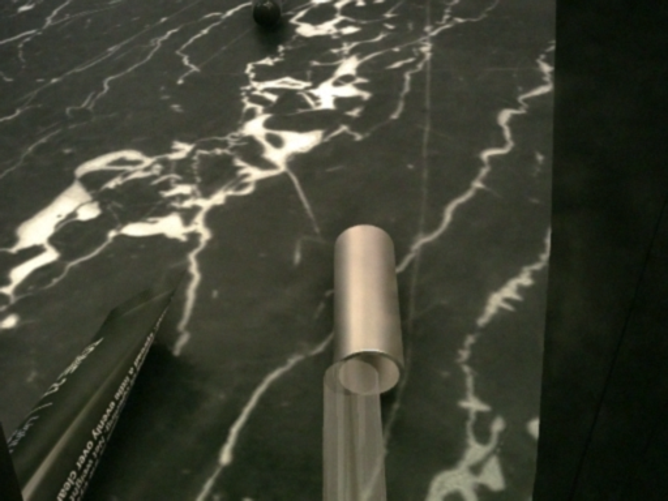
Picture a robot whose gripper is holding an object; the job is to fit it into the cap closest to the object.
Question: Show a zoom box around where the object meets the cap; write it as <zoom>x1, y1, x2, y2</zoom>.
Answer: <zoom>240, 291, 450, 501</zoom>
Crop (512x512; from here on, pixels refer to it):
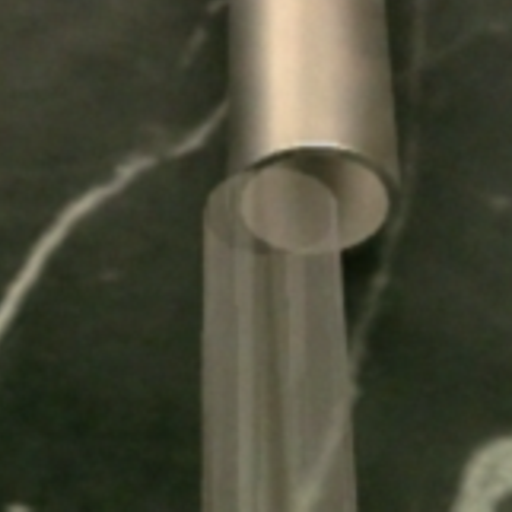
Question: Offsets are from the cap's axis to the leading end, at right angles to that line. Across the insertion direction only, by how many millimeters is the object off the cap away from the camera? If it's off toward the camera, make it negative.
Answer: -2 mm
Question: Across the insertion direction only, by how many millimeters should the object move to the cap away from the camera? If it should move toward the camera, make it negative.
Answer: +2 mm
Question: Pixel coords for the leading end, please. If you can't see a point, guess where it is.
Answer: (270, 212)
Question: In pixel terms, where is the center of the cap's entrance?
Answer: (314, 205)
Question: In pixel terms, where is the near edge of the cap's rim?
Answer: (313, 154)
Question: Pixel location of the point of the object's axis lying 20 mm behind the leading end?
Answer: (276, 435)
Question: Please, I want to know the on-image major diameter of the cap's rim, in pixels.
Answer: 147 px
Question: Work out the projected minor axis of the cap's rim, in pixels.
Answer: 97 px
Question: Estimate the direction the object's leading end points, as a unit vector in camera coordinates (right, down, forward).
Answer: [0.00, -0.66, 0.76]
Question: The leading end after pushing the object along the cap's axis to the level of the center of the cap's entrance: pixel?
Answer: (270, 185)
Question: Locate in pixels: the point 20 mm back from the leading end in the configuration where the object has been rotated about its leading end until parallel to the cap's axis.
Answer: (274, 431)
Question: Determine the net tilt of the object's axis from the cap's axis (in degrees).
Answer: 1°
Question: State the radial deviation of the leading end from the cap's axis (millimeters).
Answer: 4 mm
